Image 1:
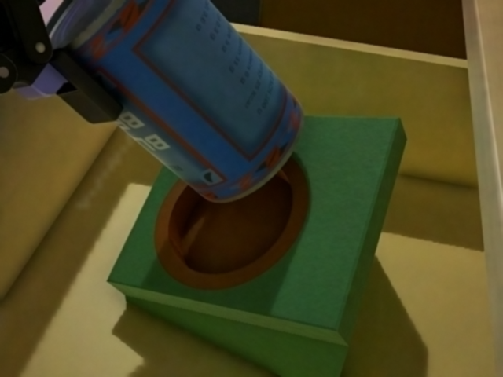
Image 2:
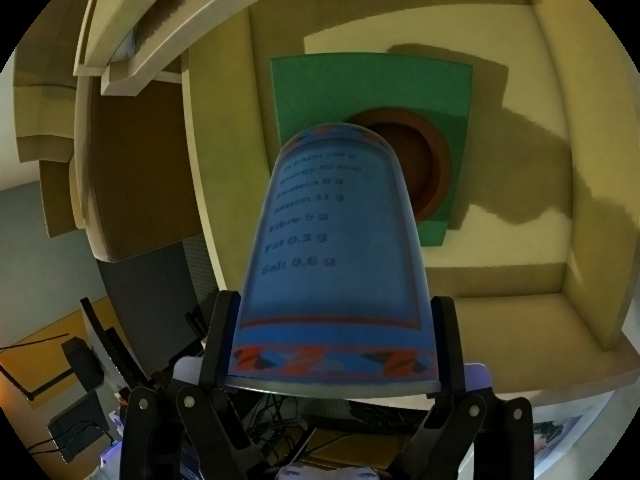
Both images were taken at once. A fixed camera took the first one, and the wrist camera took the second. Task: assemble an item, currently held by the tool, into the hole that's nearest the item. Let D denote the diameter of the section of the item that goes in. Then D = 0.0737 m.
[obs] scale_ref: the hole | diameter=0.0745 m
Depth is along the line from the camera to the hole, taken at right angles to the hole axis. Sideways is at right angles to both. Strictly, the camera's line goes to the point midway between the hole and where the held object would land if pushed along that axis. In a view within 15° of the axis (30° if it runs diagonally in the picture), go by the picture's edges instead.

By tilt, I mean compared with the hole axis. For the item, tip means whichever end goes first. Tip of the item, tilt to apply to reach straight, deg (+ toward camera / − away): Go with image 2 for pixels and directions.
-16°
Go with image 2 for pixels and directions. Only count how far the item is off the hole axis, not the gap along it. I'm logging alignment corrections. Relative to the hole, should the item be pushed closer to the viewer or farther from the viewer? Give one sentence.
It should be pushed farther from the viewer.
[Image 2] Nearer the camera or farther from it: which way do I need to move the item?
Farther from it.
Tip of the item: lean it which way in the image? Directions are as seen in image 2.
Left
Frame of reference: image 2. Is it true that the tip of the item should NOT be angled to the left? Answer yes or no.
no
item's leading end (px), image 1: [248, 147]
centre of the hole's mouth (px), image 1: [228, 211]
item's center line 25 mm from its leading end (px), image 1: [219, 118]
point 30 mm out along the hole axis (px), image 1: [203, 181]
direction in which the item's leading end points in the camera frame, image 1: [0.61, 0.56, 0.56]
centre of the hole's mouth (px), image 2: [388, 177]
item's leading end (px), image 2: [337, 177]
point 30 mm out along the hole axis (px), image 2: [397, 199]
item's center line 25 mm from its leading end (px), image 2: [337, 208]
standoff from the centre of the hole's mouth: 15 mm
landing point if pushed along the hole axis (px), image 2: [337, 168]
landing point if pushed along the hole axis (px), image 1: [259, 163]
